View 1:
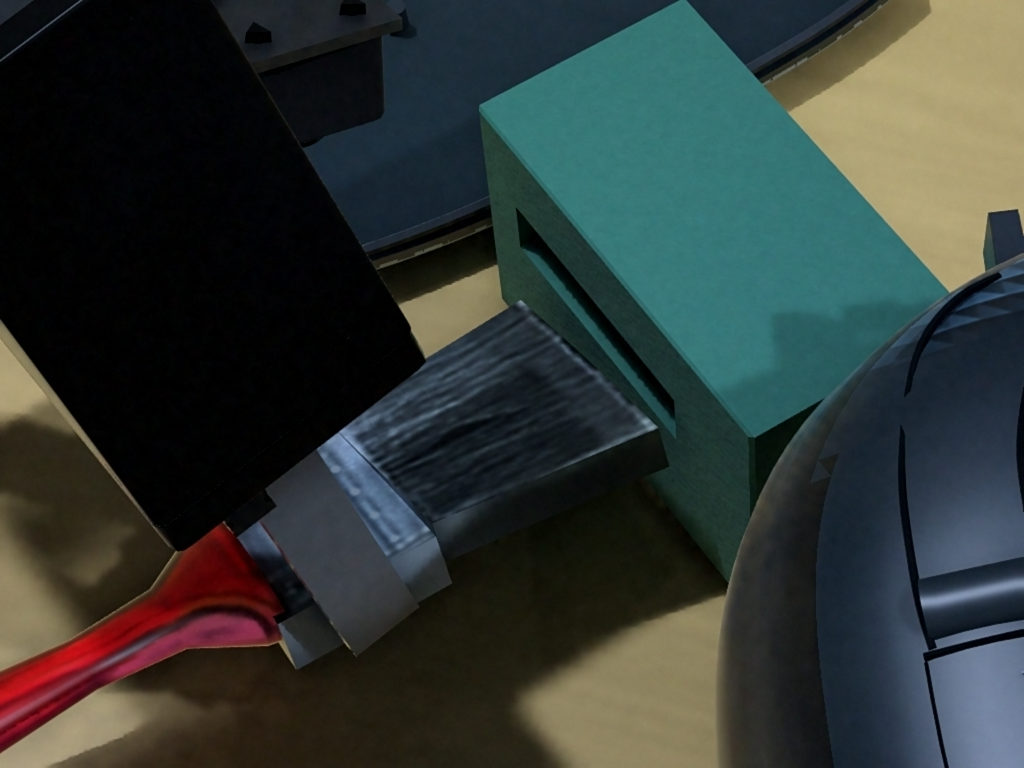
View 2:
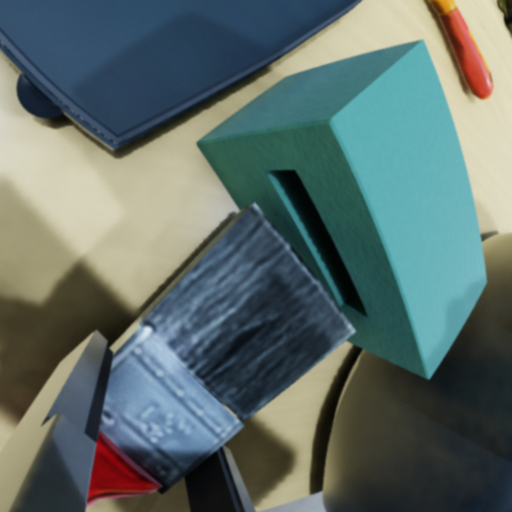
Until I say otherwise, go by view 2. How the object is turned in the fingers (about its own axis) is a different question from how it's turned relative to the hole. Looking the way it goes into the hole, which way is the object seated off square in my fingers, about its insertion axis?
Counterclockwise
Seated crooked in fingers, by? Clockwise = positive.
-4°
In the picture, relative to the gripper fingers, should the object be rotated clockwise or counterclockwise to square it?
It should be rotated clockwise.
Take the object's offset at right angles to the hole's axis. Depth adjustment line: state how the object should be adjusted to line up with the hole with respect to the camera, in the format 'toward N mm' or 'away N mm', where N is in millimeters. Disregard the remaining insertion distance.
toward 9.7 mm
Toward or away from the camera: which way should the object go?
Toward the camera
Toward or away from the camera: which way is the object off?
Away from the camera
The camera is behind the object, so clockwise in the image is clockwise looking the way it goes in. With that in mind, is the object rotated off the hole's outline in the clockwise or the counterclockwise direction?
It's rotated off in the counterclockwise direction.
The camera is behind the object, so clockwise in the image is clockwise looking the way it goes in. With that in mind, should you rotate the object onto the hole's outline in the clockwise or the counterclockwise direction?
Rotate it in the clockwise direction.
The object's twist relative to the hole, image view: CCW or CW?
CCW
